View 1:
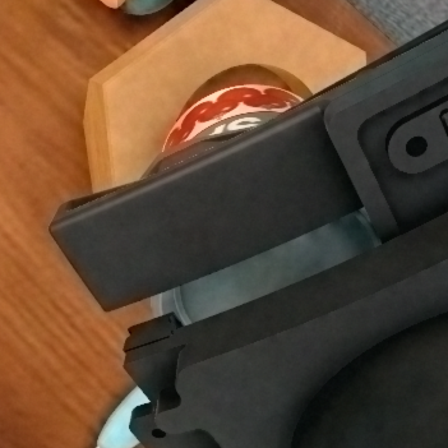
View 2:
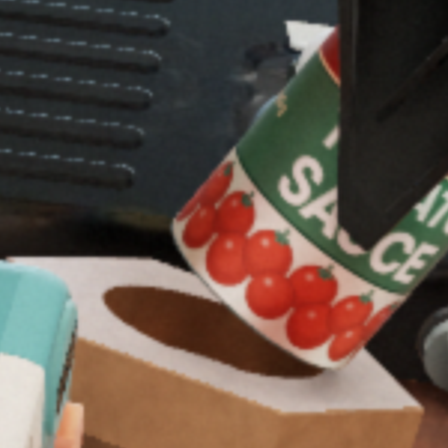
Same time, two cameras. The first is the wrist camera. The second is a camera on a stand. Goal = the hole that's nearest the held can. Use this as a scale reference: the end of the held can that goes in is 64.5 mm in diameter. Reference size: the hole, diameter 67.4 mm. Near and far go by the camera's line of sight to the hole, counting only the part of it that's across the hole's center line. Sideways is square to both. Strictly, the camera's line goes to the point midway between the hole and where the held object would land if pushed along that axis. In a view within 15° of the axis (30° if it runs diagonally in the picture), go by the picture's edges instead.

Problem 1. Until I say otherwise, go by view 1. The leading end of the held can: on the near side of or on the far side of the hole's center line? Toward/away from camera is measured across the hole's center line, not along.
near side
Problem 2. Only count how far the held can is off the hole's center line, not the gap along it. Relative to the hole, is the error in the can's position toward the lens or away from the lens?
Toward the lens
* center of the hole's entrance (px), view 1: (252, 150)
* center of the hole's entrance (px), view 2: (213, 330)
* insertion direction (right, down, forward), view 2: [-0.30, 0.93, 0.21]
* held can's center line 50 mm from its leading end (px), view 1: (268, 237)
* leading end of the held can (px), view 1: (249, 169)
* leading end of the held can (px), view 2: (258, 293)
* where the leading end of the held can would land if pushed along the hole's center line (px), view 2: (242, 343)
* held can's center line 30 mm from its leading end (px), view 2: (325, 216)
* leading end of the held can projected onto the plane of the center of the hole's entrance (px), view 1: (232, 161)
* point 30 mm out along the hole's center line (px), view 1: (289, 164)
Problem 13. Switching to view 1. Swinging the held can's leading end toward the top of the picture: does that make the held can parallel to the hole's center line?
no
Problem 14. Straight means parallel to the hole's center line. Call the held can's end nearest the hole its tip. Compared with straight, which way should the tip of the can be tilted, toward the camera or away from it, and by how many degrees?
Toward the camera, 12°
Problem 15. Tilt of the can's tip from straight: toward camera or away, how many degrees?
Away, 12°
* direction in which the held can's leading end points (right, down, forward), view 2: [-0.61, 0.74, 0.27]
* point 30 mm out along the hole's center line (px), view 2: (245, 234)
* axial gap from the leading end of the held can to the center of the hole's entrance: 15.4 mm
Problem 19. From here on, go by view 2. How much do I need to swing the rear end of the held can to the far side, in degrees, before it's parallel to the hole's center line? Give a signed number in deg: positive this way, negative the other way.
4
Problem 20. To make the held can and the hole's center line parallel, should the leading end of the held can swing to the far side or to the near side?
near side
